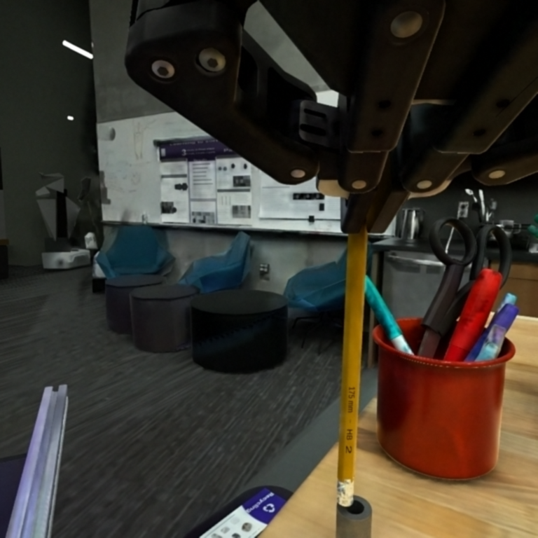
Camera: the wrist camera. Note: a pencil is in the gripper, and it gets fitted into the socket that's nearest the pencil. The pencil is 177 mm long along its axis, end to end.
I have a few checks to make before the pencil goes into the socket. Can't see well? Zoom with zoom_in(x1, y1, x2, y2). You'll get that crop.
zoom_in(290, 438, 390, 538)
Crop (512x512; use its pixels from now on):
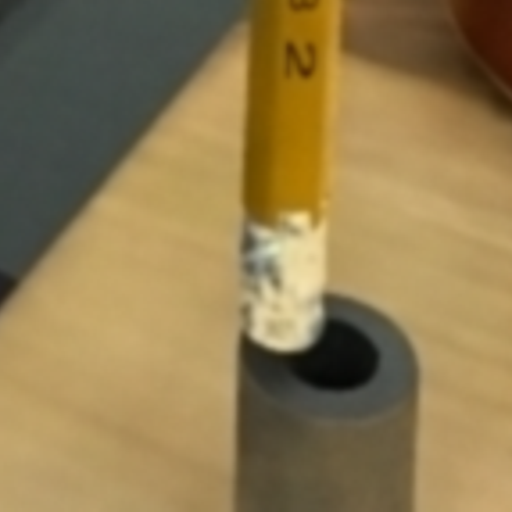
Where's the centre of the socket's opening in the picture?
x=328, y=353
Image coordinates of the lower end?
x=281, y=320
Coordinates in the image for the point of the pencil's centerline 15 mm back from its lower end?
x=288, y=176
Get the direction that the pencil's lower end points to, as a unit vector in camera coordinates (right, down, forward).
[0.00, 0.98, 0.20]
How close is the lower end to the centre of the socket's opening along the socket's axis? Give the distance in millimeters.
4.0 mm
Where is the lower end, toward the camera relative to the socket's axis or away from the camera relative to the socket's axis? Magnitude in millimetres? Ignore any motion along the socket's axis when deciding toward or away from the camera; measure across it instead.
1.6 mm toward
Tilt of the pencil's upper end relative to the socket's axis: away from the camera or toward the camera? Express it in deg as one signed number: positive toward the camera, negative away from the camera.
1
